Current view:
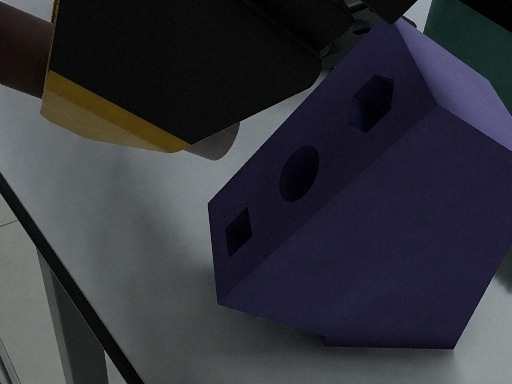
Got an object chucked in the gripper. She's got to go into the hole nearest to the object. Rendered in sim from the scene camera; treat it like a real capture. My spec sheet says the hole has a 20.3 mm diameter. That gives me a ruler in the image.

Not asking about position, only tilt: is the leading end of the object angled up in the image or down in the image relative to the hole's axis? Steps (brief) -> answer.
Leading end at (225, 131)
50 mm back along its center line: (66, 69)
If it were straight, that would be at (71, 58)
The difference has a component of 12.0 px down in the image
At about 3.76 px/mm, that's 12.0 / 3.76 = 3.2 mm
Its back end leans asin(3.2 / 50) = 4° that way, so its leading end points up in the image
Answer: up
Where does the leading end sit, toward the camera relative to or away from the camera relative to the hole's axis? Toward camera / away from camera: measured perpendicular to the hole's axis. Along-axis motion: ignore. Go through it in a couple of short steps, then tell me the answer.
Leading end at (225, 131), hole at (298, 173)
Gap along the axis ≈ 31.6 mm
Pushed straight in, it lands at (302, 168)
Its miss has a component of 1.5 px toward the camera
Scale that way ≈ 1.66 px/mm
Offset = 1.5 / 1.66 = 0.9 mm
Answer: toward
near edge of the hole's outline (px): (314, 181)
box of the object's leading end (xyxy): [209, 101, 242, 161]
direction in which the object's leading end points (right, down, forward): [0.83, 0.29, 0.48]
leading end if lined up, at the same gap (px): (221, 137)
